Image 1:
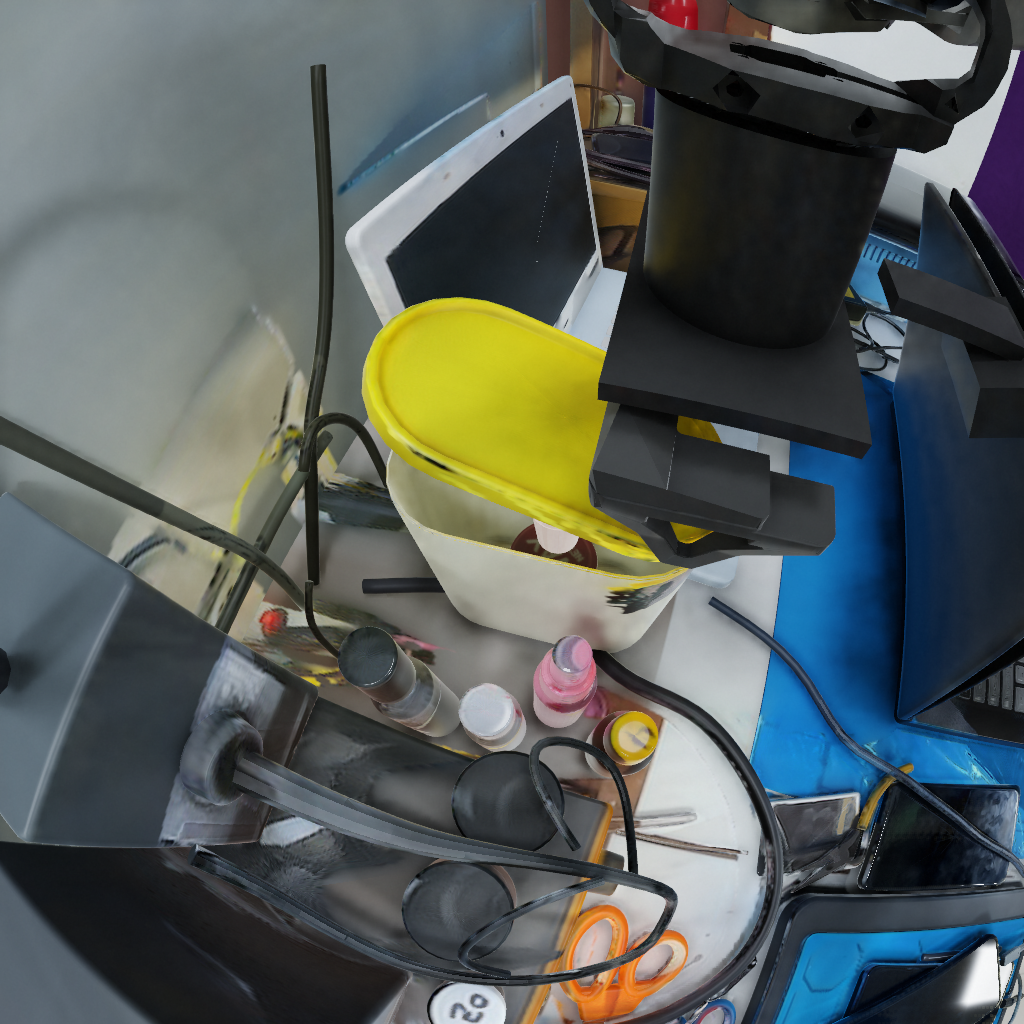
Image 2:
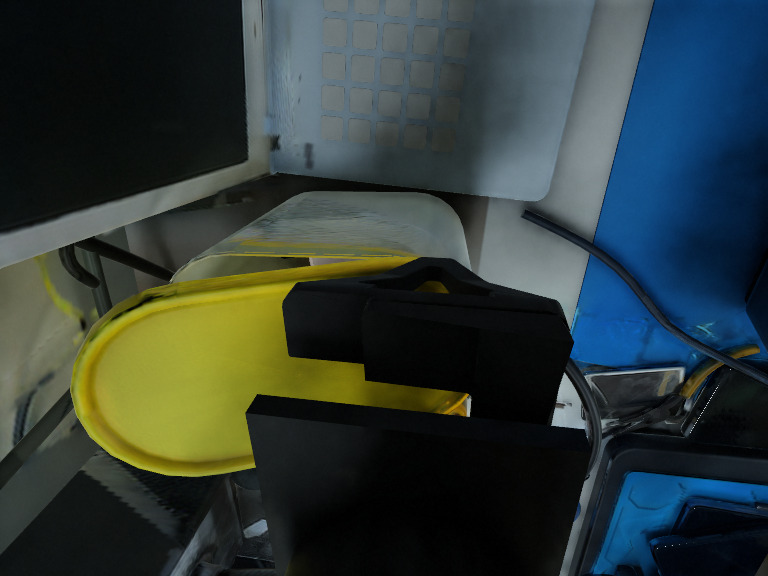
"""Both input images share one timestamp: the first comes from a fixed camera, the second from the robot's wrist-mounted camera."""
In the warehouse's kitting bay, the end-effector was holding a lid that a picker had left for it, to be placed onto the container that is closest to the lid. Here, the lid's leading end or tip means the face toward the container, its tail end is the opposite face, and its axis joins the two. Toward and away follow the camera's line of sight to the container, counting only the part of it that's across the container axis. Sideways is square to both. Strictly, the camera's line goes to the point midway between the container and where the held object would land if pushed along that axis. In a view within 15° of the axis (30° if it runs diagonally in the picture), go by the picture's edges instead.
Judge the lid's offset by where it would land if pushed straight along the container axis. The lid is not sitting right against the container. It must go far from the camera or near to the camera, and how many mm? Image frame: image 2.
Far from the camera, by 4.6 mm.

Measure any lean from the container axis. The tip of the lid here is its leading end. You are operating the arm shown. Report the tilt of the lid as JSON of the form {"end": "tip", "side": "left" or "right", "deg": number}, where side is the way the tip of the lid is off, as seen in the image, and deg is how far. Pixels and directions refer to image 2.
{"end": "tip", "side": "left", "deg": 19.7}

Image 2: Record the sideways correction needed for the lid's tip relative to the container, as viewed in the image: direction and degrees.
Right, 19.7°

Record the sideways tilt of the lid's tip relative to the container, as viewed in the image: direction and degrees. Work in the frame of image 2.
Left, 19.7°
